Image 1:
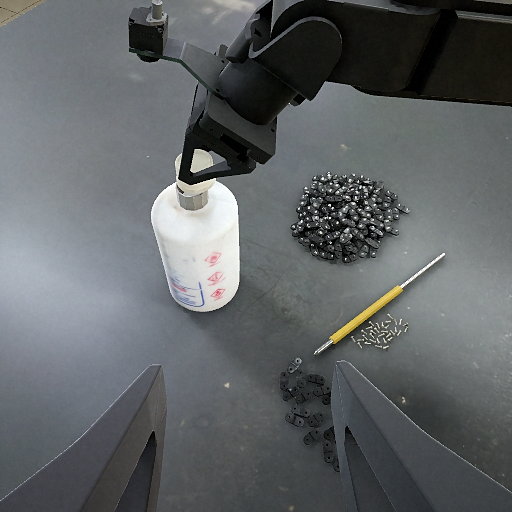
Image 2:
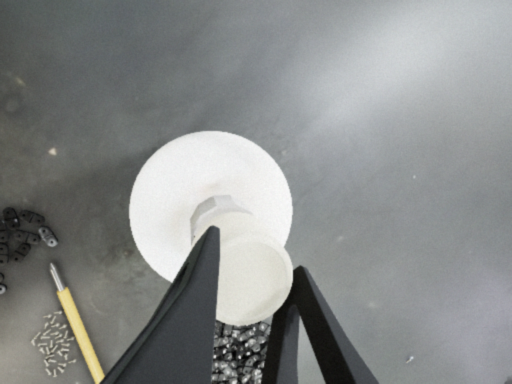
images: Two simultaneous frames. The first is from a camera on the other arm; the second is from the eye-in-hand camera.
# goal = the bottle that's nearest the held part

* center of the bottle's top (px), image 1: (191, 185)
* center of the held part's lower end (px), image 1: (196, 179)
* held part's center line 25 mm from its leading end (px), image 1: (194, 161)
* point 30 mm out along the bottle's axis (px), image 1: (188, 163)
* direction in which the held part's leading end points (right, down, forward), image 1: [-0.01, 0.59, 0.81]
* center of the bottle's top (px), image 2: (226, 239)
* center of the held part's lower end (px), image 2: (234, 255)
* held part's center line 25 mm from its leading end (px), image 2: (247, 281)
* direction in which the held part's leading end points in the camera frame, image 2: [-0.25, -0.18, 0.95]
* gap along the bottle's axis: 2 mm
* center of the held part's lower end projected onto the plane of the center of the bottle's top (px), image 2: (234, 253)
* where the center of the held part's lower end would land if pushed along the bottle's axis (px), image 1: (196, 181)
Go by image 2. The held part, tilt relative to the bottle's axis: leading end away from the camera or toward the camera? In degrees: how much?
0 degrees
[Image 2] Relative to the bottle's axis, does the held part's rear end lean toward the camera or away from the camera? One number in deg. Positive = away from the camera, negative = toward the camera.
0
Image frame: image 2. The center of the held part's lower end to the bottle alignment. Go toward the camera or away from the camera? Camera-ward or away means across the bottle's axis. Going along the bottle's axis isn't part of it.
toward
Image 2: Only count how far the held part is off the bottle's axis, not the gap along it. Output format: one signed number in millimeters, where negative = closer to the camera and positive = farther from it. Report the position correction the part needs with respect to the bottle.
-8
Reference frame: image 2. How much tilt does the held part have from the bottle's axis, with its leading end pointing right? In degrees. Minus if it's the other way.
-1
